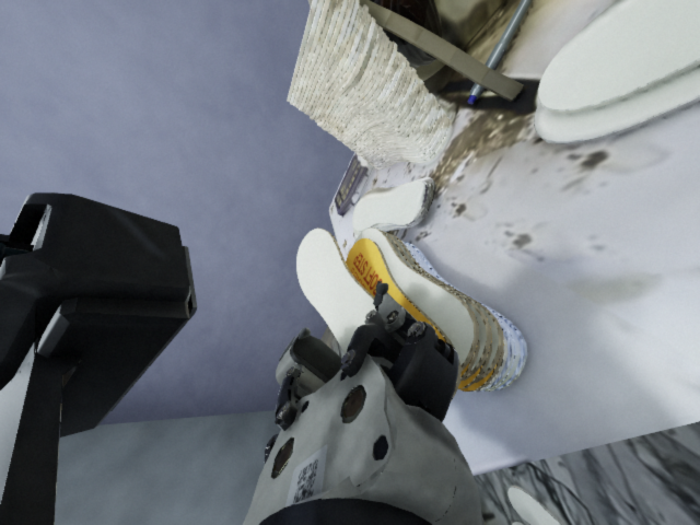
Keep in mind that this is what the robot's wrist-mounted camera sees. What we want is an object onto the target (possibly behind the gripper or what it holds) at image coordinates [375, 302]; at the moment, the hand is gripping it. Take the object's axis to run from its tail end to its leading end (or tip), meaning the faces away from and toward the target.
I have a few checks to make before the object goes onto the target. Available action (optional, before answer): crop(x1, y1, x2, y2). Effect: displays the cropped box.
crop(220, 160, 560, 500)
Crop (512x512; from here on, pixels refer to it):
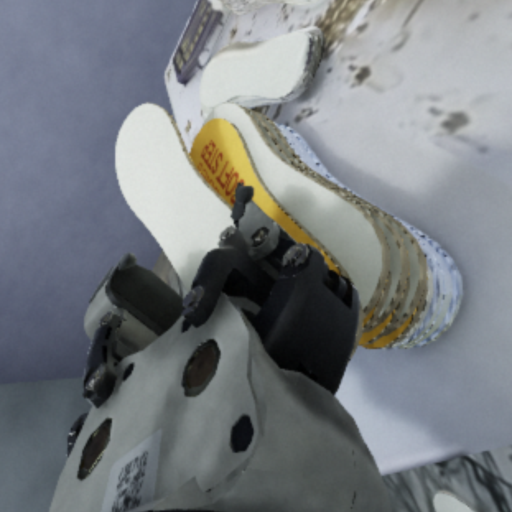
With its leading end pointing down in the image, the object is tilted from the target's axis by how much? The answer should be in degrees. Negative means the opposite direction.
-1
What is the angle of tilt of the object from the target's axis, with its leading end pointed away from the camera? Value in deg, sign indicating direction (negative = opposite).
16
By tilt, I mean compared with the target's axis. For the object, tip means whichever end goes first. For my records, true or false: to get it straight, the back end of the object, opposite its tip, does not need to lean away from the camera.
False
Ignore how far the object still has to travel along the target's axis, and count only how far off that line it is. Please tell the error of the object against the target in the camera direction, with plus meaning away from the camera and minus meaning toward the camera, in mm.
+30.5 mm
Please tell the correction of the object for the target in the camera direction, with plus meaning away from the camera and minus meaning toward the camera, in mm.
-30.5 mm
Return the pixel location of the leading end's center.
(171, 197)
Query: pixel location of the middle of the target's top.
(233, 214)
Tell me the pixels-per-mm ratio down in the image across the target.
1.6
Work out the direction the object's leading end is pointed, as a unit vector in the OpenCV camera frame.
[0.72, 0.21, 0.66]
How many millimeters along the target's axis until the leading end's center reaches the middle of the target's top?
32.3 mm
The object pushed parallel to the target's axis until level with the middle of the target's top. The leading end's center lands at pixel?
(211, 204)
